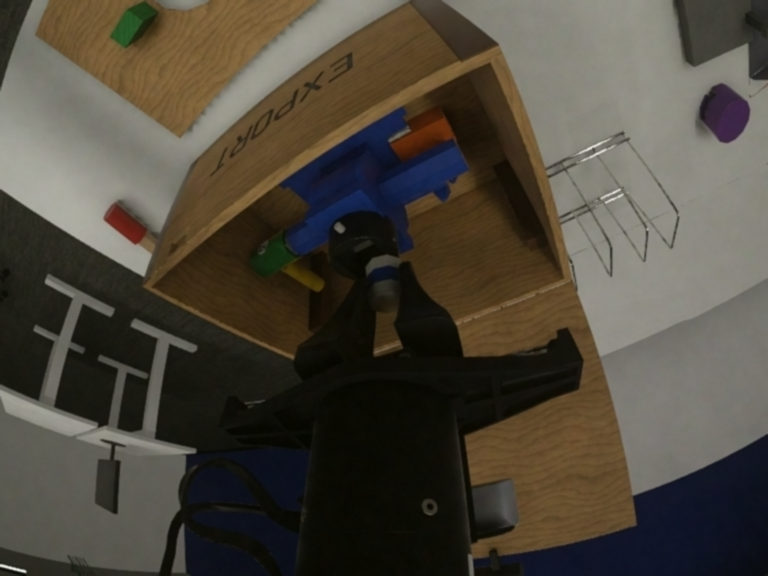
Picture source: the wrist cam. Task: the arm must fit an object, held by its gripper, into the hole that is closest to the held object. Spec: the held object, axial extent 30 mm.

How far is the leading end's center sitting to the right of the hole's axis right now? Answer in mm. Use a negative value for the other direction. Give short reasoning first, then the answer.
Leading end at [384, 264], hole at [364, 260]
Gap along the axis ≈ 5.7 mm
Pushed straight in, it lands at [383, 257]
Its miss has a component of 19.8 px to the right
Scale that way ≈ 1.57 px/mm
Offset = 19.8 / 1.57 = 12.6 mm
Answer: 12.6
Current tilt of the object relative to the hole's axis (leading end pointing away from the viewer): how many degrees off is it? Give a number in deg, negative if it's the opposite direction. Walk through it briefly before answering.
Leading end at [384, 264]
30 mm back along its center line: [389, 305]
If it were straight, that would be at [388, 305]
The difference has a component of 0.0 px toward the viewer
At about 0.89 px/mm, that's 0.0 / 0.89 = 0.0 mm
Its rear end leans asin(0.0 / 30) = 0° that way
Answer: 0
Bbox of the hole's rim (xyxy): [331, 239, 395, 279]
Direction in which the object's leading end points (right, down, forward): [-0.09, -0.82, 0.56]
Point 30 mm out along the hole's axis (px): [366, 300]
